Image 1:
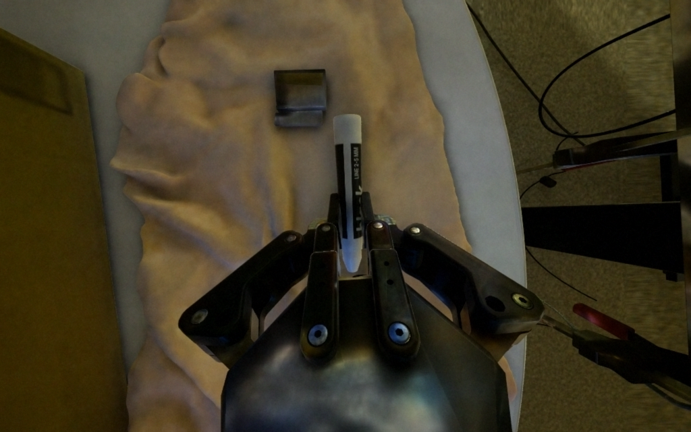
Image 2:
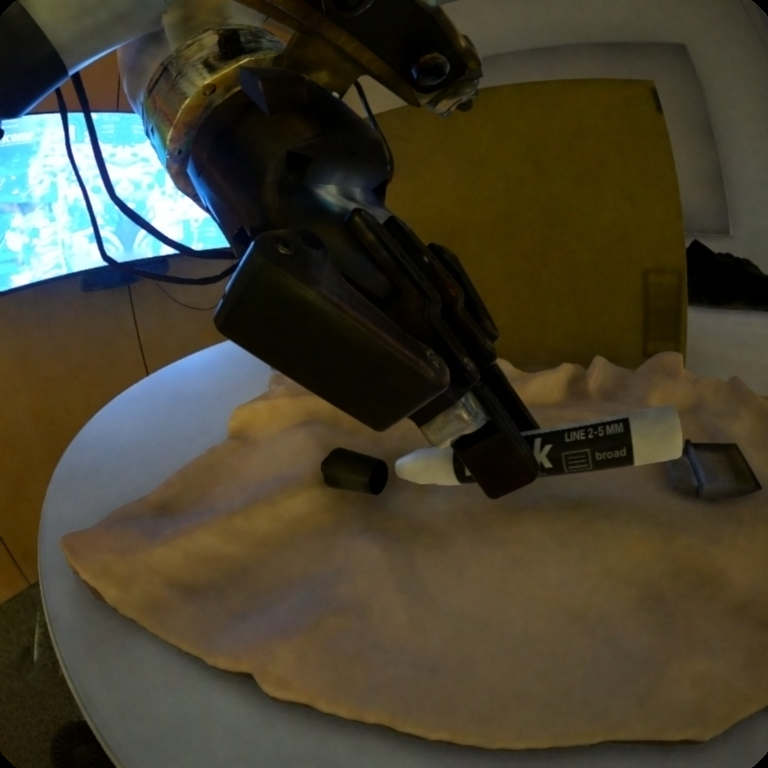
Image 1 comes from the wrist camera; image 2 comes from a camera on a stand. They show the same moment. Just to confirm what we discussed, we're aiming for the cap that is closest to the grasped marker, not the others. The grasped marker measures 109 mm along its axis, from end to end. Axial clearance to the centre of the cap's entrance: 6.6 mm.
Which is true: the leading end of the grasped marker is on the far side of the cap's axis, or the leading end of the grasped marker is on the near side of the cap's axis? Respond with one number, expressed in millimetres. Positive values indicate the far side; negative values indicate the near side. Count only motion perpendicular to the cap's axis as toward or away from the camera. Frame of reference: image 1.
-2.3
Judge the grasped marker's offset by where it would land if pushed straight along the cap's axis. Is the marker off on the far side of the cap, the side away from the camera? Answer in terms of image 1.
No
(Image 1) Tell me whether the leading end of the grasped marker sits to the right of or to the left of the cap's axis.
Left
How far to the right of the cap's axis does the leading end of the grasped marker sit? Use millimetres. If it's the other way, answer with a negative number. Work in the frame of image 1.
-7.2
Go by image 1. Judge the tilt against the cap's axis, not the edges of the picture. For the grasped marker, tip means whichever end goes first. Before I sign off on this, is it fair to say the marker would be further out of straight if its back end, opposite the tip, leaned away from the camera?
No
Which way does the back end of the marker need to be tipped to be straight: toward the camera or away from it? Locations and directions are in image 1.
The back end needs to be tipped away from the camera.
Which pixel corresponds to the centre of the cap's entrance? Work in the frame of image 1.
(361, 277)
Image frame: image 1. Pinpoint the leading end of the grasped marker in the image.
(352, 269)
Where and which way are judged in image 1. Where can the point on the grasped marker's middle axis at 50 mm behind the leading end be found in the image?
(350, 206)
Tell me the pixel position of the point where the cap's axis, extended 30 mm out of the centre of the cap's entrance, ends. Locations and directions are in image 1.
(361, 239)
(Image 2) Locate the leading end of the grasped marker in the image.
(400, 468)
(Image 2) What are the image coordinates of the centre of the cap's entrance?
(378, 477)
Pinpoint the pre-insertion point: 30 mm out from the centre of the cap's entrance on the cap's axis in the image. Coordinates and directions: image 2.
(444, 491)
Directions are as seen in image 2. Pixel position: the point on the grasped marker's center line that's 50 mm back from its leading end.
(515, 456)
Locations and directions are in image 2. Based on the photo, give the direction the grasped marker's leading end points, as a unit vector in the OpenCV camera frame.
[-0.81, 0.19, 0.56]
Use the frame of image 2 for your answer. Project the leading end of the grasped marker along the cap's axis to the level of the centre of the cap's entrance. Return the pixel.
(387, 465)
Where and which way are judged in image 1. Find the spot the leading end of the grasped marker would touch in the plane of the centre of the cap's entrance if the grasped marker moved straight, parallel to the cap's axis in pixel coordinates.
(352, 278)
